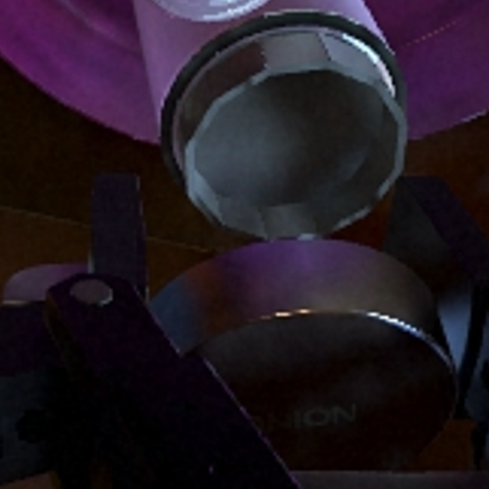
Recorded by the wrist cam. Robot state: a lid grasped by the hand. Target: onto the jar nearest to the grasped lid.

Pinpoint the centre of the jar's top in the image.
(296, 159)
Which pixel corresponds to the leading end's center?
(282, 344)
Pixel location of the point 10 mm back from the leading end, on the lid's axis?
(293, 401)
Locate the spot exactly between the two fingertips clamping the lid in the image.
(254, 229)
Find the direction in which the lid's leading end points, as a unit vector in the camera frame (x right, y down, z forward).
[-0.02, -0.71, 0.70]
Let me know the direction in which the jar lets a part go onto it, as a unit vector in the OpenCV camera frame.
[-0.07, -0.65, 0.76]
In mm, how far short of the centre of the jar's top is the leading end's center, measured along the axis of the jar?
36.0 mm
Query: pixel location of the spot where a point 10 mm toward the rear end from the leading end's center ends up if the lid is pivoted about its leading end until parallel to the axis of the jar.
(297, 397)
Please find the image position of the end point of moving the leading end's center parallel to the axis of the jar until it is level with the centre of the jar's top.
(239, 191)
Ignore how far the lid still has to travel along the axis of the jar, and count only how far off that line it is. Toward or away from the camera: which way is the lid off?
Away from the camera
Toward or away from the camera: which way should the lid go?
Toward the camera
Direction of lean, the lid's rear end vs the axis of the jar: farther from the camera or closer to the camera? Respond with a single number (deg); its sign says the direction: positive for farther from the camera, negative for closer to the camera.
4
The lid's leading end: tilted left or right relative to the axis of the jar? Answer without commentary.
right
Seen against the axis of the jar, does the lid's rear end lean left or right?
left
